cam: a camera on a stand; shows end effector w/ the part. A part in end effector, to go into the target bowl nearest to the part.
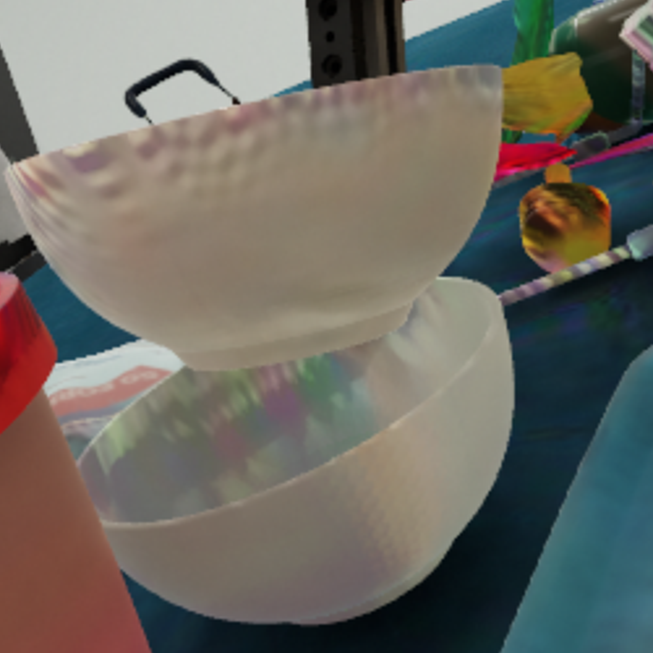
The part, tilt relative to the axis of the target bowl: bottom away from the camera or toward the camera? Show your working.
If it were straight, the part would be seen about 73° from end-on
It's seen about 83° from end-on
Its upper end leans 83 - 73 = 10° away from the camera, so its bottom points toward the camera
Answer: Toward

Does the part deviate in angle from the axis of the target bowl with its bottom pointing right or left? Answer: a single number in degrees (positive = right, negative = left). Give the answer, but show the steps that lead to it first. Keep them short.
Bottom at [296, 345]
50 mm back along its center line: [250, 148]
If it were straight, that would be at [209, 163]
The difference has a component of 45.0 px right
At about 4.14 px/mm, that's 45.0 / 4.14 = 10.9 mm
Its upper end leans asin(10.9 / 50) = 13° that way, so its bottom points left
Answer: -13

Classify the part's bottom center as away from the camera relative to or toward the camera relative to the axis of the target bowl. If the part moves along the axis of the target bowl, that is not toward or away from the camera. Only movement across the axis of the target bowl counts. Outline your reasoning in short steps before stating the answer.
Bottom at [296, 345], target bowl at [275, 389]
Gap along the axis ≈ 9.4 mm
Pushed straight in, it lands at [311, 376]
Its miss has a component of 5.3 px toward the camera
Scale that way ≈ 1.27 px/mm
Offset = 5.3 / 1.27 = 4.2 mm
Answer: Toward

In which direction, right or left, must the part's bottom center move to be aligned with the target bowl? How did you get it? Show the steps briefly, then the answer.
Bottom at [296, 345], target bowl at [275, 389]
Gap along the axis ≈ 9.4 mm
Pushed straight in, it lands at [311, 376]
Its miss has a component of 38.5 px right
Scale that way ≈ 3.92 px/mm
Offset = 38.5 / 3.92 = 9.8 mm
Answer: Left

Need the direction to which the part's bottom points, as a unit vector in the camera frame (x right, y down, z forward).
[0.22, 0.96, 0.14]

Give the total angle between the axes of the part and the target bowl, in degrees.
16°

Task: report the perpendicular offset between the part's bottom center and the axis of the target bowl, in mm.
10.7 mm
